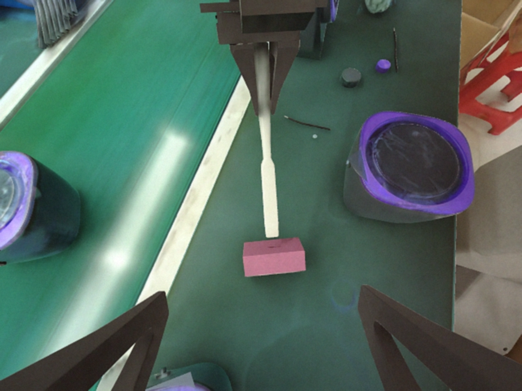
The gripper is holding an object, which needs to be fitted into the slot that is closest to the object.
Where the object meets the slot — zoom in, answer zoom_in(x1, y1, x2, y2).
zoom_in(250, 180, 350, 280)
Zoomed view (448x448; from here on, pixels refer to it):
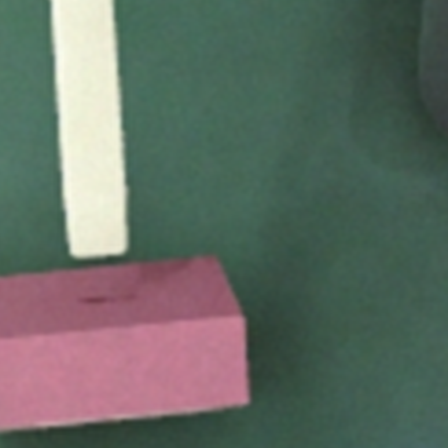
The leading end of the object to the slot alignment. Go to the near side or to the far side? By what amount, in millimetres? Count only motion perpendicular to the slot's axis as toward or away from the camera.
Unclear from this view: somewhere between 10.0 mm to the near side and 0.0 mm. A closer look or another angle would help.
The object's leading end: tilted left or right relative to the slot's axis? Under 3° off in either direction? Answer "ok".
ok
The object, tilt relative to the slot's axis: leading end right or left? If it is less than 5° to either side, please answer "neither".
neither
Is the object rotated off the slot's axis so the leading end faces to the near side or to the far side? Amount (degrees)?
near side, 2°
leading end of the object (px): [98, 255]
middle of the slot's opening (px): [106, 299]
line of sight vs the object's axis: 68°
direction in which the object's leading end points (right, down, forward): [0.08, 0.98, 0.20]
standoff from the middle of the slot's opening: 13.0 mm
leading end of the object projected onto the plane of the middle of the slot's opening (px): [102, 295]
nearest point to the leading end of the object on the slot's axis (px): [103, 259]
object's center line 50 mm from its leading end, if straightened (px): [84, 93]
